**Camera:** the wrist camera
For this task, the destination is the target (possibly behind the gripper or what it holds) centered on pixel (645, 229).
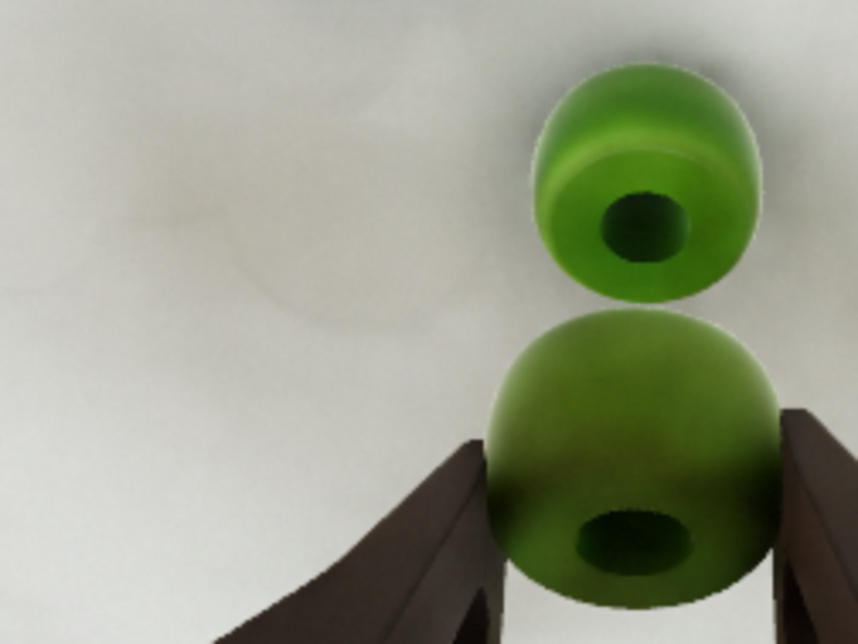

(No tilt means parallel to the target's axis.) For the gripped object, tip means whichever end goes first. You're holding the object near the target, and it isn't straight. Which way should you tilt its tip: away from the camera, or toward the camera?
away

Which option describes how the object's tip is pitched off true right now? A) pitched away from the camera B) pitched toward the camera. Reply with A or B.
B

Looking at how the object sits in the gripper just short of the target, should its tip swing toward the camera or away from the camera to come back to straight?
Its tip should swing 5° away from the camera.

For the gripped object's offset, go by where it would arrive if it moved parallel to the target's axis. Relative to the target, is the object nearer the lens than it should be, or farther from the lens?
Nearer
